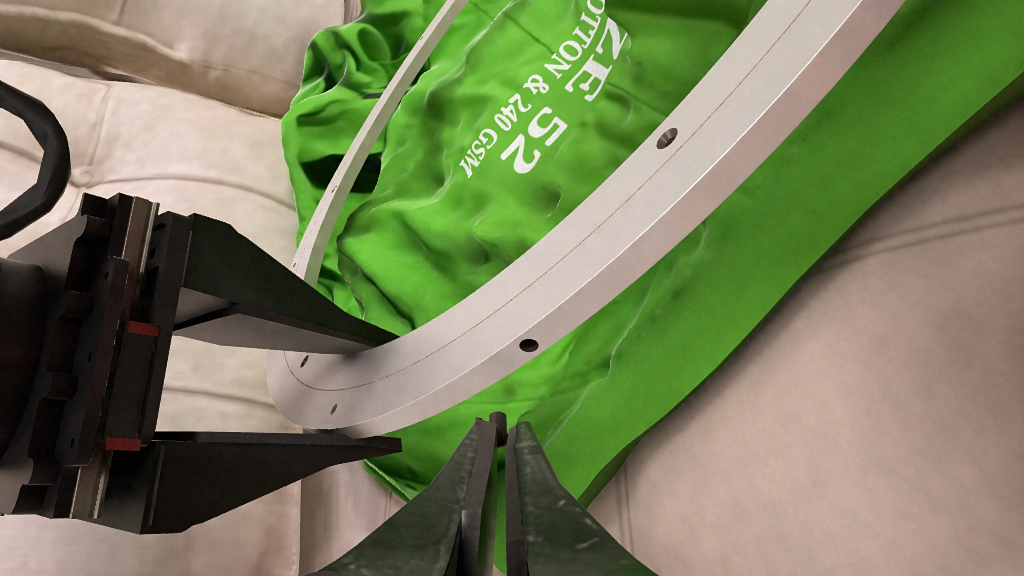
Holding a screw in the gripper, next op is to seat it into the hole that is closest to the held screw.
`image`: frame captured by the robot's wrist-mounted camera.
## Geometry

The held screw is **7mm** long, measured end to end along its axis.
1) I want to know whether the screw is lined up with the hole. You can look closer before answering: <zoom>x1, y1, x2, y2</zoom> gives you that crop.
<zoom>440, 280, 610, 450</zoom>
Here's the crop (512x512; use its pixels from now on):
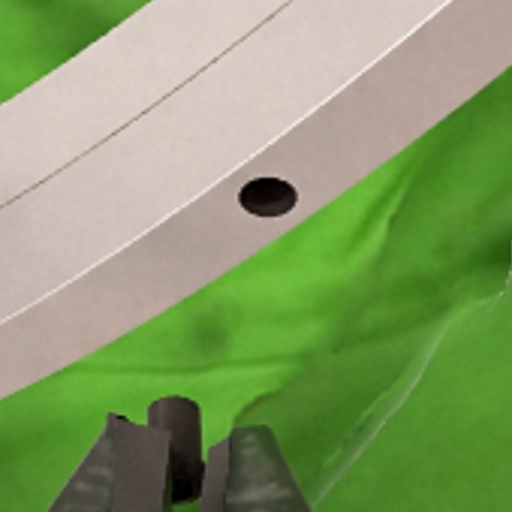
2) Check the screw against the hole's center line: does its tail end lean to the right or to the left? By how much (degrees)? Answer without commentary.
right, 4°
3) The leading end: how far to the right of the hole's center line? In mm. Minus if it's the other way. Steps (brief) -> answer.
Leading end at [173, 412], hole at [268, 197]
Gap along the axis ≈ 9.1 mm
Pushed straight in, it lands at [177, 319]
Its miss has a component of 86.8 px to the left
Scale that way ≈ 12.89 px/mm
Offset = 86.8 / 12.89 = 6.7 mm
Final answer: -6.7
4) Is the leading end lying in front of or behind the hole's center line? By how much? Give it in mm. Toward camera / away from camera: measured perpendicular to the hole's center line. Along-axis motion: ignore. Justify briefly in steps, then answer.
Leading end at [173, 412], hole at [268, 197]
Gap along the axis ≈ 9.1 mm
Pushed straight in, it lands at [177, 319]
Its miss has a component of 124.2 px away from the viewer
Scale that way ≈ 8.5 px/mm
Offset = 124.2 / 8.5 = 14.6 mm
Final answer: behind, 14.6 mm
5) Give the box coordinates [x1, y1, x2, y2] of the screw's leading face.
[146, 395, 200, 429]
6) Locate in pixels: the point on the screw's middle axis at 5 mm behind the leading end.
[175, 466]
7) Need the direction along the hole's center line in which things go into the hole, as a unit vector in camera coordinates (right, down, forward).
[0.02, -0.67, 0.74]
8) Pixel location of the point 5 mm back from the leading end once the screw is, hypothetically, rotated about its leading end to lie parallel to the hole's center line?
[171, 467]
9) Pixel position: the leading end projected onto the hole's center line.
[267, 291]
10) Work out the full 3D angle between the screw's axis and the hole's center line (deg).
4°
